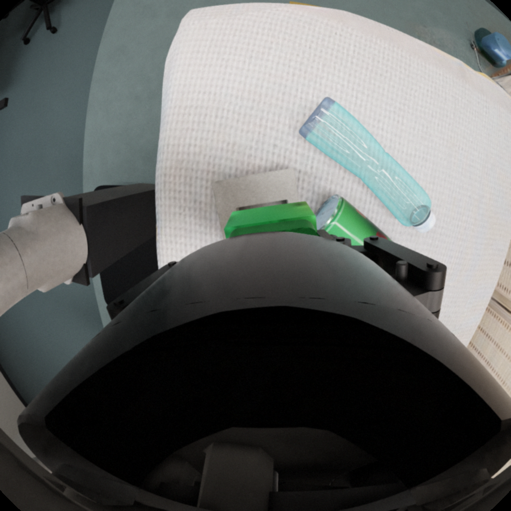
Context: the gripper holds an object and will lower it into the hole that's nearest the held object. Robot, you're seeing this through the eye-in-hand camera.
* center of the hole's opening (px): (265, 228)
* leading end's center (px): (274, 240)
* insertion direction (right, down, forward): [0.05, -0.34, 0.94]
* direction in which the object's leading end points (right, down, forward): [0.04, -0.44, 0.90]
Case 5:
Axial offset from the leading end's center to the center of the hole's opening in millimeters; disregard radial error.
Hard to tell when looking along the axis: roughly 73 to 103 mm. A look from the side would help.
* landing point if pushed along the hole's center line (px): (271, 220)
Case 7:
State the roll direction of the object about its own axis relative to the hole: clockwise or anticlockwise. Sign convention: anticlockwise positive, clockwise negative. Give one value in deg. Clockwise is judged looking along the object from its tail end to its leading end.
-1
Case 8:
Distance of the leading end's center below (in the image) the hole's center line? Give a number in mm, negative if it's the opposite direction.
-10.6
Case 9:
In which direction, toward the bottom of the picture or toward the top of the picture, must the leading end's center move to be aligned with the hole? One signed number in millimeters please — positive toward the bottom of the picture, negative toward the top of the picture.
10.6
